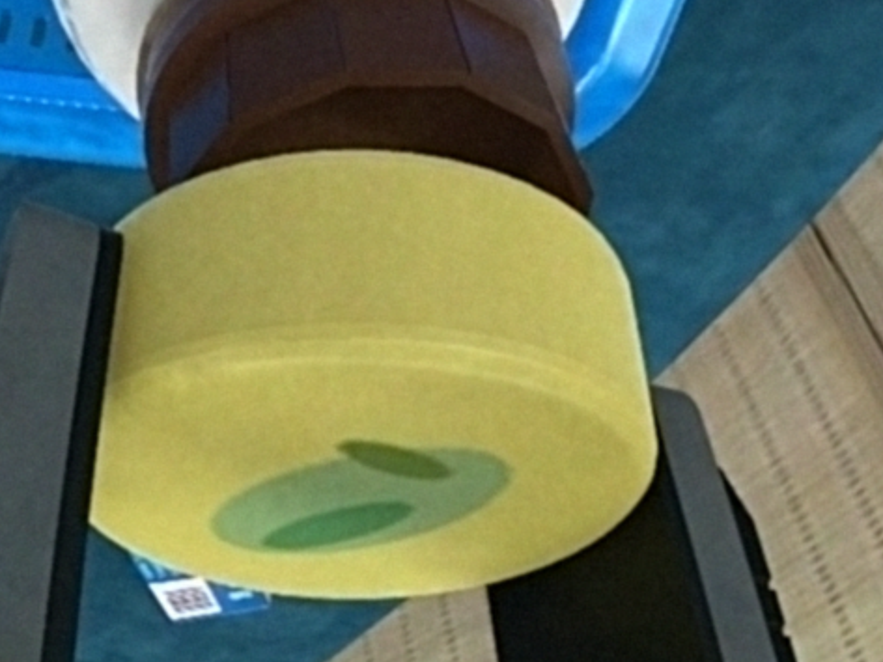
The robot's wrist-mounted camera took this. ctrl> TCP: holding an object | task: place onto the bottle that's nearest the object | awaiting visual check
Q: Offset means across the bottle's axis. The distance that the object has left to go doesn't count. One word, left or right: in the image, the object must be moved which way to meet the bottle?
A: right

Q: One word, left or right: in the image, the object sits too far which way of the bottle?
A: left

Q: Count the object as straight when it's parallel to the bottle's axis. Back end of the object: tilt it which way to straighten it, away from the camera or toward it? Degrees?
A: Toward the camera, 6.4°

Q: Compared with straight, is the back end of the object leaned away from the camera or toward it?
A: Away from the camera

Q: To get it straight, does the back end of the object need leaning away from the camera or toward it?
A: Toward the camera

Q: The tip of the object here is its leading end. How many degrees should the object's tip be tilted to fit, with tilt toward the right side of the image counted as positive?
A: -7.4°

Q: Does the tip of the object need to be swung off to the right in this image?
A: No.
